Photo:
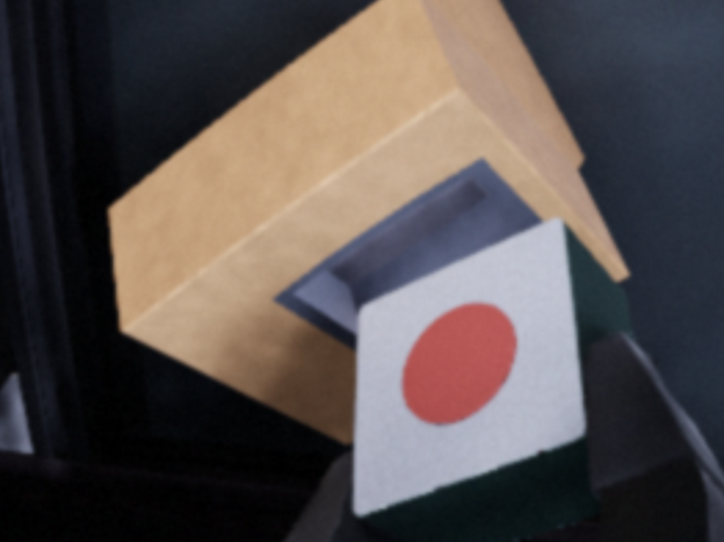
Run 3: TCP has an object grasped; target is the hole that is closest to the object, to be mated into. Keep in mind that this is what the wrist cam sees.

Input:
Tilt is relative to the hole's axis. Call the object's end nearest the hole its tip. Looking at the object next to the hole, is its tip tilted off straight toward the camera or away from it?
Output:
Its tip is tilted off away from the camera.
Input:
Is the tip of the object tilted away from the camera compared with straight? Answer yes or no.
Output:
yes
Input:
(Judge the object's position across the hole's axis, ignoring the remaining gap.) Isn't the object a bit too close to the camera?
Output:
Yes
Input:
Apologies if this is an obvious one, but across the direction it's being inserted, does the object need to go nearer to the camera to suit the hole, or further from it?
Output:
further
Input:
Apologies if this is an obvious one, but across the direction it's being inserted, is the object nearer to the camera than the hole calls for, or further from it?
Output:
nearer
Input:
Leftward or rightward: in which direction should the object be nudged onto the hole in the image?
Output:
Leftward
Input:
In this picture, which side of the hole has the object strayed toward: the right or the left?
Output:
It has strayed toward the right.
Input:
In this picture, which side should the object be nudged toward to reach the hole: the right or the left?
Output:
It should be nudged toward the left.
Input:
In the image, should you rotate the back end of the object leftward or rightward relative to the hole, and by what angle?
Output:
Rightward, 14°
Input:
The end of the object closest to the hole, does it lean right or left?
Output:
It leans right.
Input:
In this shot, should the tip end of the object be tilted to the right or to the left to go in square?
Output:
It should be tilted to the left.
